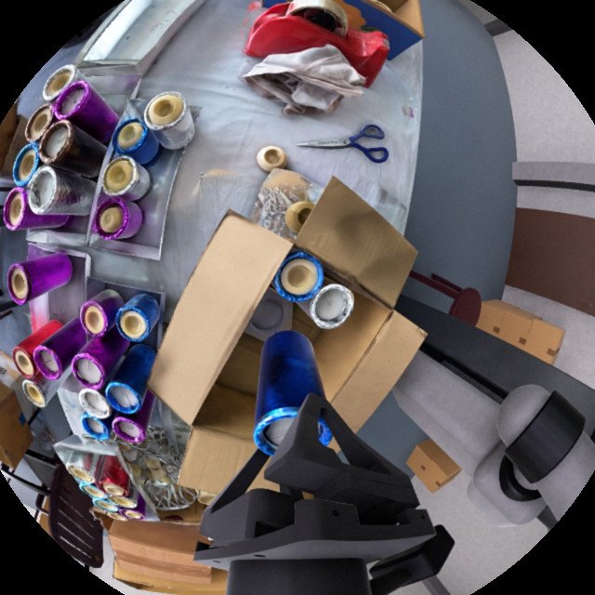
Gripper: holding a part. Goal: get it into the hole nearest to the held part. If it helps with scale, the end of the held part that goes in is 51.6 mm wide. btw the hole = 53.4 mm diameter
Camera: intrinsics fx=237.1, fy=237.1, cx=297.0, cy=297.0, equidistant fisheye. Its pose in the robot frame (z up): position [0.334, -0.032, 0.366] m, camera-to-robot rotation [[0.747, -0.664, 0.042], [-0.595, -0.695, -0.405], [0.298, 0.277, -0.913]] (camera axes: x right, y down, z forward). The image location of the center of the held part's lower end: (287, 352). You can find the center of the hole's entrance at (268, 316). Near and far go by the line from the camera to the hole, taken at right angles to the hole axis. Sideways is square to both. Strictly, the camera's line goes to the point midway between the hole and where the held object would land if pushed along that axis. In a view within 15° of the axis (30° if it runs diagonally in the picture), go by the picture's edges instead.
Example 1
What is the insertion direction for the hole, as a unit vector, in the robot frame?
[0.00, 0.00, -1.00]
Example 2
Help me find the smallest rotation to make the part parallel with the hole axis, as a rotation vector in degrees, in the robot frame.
[7, 11, 0]
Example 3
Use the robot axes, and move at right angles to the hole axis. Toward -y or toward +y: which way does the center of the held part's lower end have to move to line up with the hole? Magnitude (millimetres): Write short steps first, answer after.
Move to the right ≈ -0.6 mm, along [0.96, -0.26, 0.00]
Move further from the camera ≈ 2.1 mm, along [-0.26, -0.96, 0.00]
y: -0.6 × -0.26 + 2.1 × -0.96 = -1.9 mm
=> 1.9 mm -y
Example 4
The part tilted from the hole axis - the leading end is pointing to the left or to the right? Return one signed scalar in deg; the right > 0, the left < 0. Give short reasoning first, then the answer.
Leading end at (287, 352)
50 mm back along its center line: (289, 383)
If it were straight, that would be at (303, 380)
The difference has a component of 13.3 px to the left
At about 1.21 px/mm, that's 13.3 / 1.21 = 11.0 mm
Its tail end leans asin(11.0 / 50) = 13° that way, so its leading end points to the right
=> 13
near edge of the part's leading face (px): (276, 331)
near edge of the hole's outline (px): (259, 301)
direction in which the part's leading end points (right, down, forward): [-0.07, -0.32, 0.95]
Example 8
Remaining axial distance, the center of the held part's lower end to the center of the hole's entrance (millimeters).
Can't tell exactly from this far: about 83 to 117 mm. A closer look would settle it.
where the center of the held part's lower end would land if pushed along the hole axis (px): (267, 315)
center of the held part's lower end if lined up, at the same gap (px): (287, 354)
